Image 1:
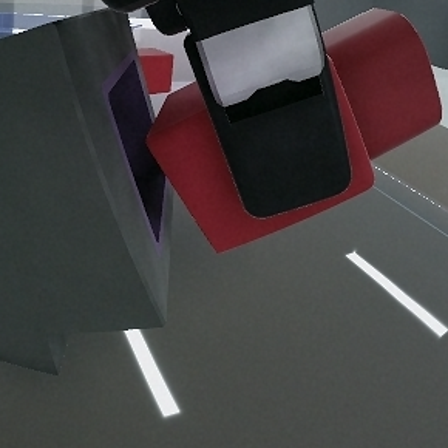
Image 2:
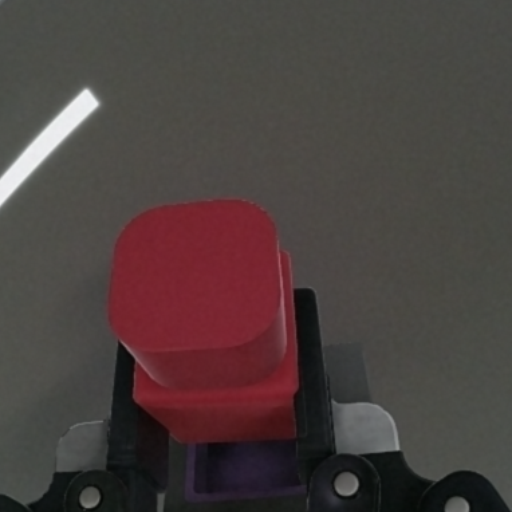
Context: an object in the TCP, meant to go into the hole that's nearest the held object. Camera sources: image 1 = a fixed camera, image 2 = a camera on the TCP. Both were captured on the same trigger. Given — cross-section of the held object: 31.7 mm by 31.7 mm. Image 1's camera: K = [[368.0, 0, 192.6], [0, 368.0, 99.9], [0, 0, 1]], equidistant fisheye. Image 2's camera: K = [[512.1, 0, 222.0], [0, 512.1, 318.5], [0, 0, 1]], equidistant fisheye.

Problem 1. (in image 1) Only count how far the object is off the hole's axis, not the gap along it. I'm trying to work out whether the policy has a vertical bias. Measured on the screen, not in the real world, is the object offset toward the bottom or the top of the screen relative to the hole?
Bottom
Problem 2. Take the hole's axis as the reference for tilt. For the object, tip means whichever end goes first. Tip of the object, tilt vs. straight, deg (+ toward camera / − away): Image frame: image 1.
-11°
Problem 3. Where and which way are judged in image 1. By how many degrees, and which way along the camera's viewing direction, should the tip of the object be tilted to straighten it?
11° toward the camera
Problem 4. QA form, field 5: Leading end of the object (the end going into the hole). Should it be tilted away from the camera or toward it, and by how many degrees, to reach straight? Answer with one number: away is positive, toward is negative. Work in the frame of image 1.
-11°
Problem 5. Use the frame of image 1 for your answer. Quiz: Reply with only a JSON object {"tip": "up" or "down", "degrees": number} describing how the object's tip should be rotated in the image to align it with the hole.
{"tip": "up", "degrees": 12}
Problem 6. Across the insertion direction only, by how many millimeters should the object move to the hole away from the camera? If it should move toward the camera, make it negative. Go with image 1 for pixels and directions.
-7.4 mm
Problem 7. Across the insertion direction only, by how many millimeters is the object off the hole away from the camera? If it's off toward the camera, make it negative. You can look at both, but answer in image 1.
+7.4 mm
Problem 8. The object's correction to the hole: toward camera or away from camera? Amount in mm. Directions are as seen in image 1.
Toward camera, 7.4 mm.
